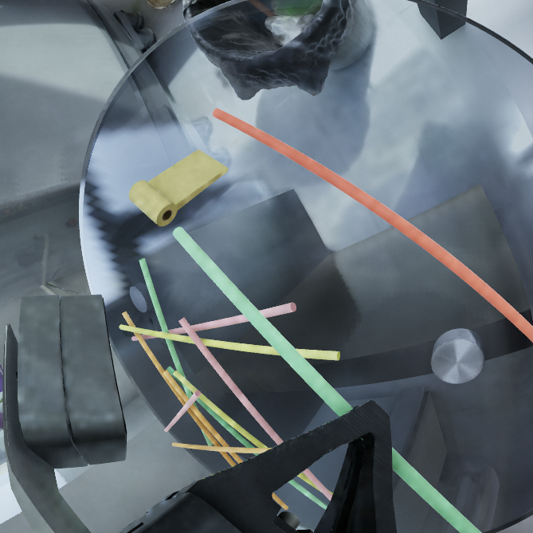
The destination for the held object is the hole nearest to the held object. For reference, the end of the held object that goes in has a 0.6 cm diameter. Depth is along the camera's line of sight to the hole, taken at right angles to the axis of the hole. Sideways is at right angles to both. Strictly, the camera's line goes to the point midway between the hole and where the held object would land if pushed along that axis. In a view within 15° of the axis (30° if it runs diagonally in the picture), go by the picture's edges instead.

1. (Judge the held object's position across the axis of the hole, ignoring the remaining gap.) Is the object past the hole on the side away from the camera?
No
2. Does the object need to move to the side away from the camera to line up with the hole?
Yes
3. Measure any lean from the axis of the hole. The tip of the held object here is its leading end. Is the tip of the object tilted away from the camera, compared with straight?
Yes
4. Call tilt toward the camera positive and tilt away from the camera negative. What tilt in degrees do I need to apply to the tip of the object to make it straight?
+6°
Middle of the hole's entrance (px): (167, 215)
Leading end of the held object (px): (177, 231)
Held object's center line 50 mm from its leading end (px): (240, 301)
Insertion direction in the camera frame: [-0.72, -0.57, 0.38]
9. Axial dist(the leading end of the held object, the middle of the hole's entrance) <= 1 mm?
No
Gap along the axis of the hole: 17.9 mm
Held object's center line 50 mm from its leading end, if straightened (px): (252, 294)
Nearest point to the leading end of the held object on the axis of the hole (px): (188, 233)
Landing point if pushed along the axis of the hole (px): (156, 212)
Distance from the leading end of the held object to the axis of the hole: 10.2 mm
